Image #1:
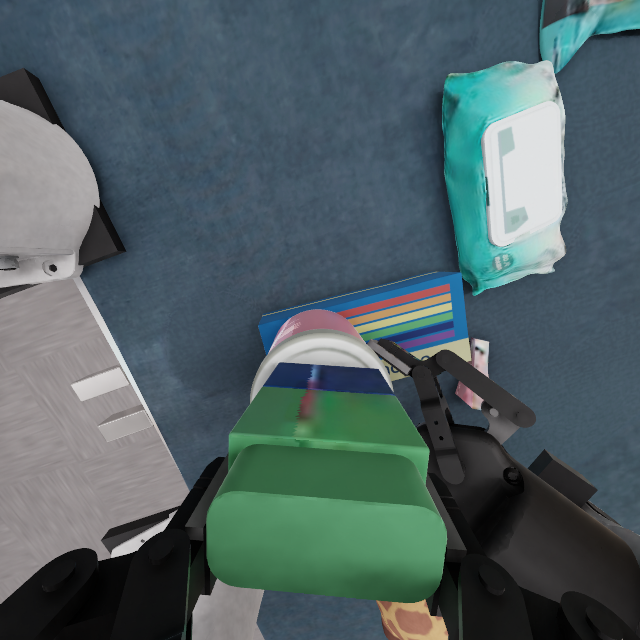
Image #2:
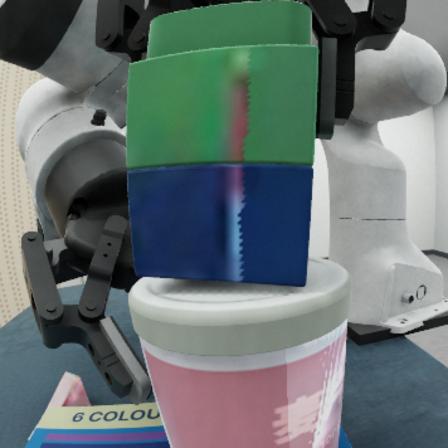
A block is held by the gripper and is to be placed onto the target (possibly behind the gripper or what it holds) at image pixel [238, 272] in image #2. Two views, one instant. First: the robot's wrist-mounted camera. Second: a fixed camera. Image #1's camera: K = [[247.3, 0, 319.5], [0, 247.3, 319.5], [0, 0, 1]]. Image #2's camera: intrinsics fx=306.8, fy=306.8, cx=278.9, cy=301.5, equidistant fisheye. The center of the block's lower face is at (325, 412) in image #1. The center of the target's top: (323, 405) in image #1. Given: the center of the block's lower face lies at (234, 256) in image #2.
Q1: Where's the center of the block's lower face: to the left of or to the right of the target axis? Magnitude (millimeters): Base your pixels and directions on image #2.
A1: 1.1 mm left
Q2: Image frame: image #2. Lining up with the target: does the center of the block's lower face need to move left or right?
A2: right
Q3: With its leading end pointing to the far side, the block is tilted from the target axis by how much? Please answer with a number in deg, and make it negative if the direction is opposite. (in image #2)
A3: 6
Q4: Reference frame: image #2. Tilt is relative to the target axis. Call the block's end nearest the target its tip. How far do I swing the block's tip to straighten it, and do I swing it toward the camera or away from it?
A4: 6°, toward the camera
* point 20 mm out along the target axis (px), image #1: (325, 424)
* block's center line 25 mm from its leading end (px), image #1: (324, 436)
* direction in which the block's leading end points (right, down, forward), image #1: [0.04, -0.12, 0.99]
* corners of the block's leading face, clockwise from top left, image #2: (134, 277), (193, 238), (308, 243), (306, 288)
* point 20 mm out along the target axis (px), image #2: (235, 225)
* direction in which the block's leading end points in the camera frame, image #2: [-0.04, 0.91, 0.42]
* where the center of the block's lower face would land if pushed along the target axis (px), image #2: (235, 272)
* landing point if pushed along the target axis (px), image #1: (324, 406)
